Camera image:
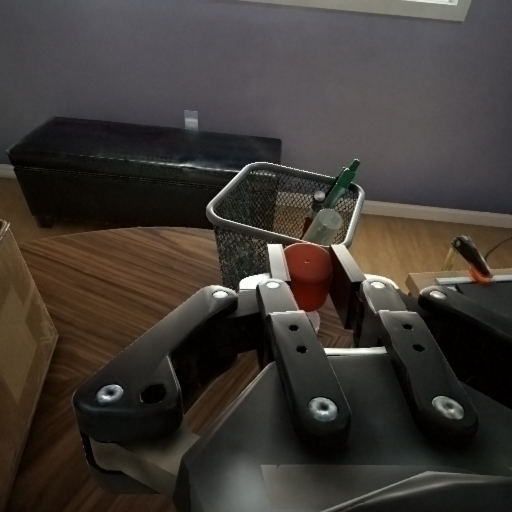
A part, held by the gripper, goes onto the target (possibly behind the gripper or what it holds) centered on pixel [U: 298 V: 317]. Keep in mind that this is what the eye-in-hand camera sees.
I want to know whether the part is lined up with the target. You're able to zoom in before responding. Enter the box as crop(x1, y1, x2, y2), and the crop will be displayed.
crop(210, 230, 340, 360)
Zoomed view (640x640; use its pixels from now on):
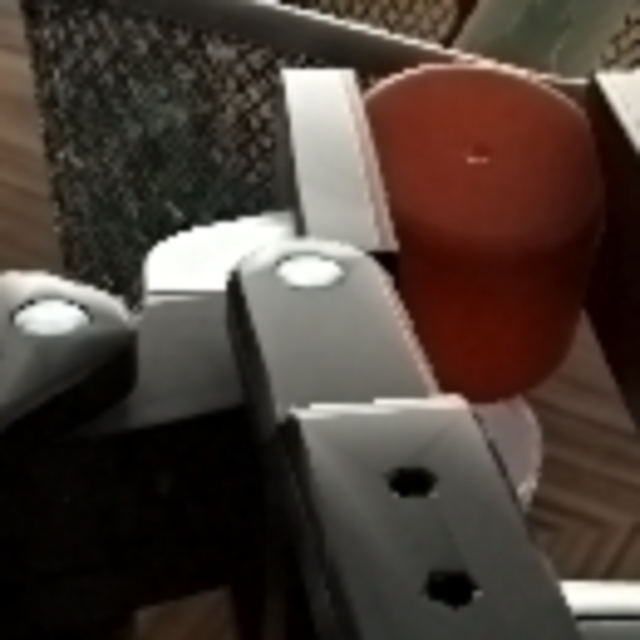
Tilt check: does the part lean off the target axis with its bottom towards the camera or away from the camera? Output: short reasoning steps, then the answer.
If it were straight, the part would be seen about 46° from end-on
It's seen about 40° from end-on
Its back end leans 46 - 40 = 6° towards the camera, so its bottom points away from the camera
Answer: Away
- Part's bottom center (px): [446, 300]
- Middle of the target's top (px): [434, 431]
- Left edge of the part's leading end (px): [319, 271]
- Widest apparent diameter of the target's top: 220 px
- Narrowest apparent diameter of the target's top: 162 px
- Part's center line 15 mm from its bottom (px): [467, 200]
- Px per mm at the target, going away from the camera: 7.0
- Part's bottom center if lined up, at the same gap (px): [464, 304]
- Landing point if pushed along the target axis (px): [417, 427]
